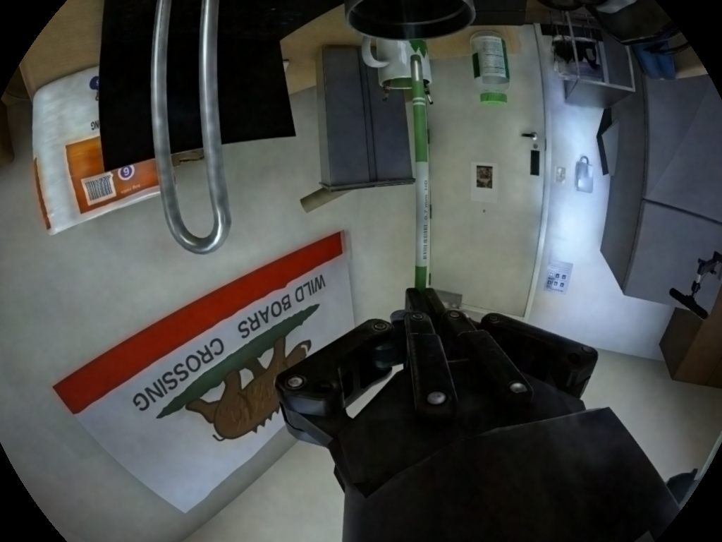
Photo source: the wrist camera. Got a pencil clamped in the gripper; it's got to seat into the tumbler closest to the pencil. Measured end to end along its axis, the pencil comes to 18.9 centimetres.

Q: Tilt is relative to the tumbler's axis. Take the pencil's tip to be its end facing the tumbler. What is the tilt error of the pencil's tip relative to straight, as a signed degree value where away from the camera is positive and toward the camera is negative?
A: +9°
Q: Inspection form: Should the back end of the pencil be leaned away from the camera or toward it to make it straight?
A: The back end should be leaned 9° away from the camera.
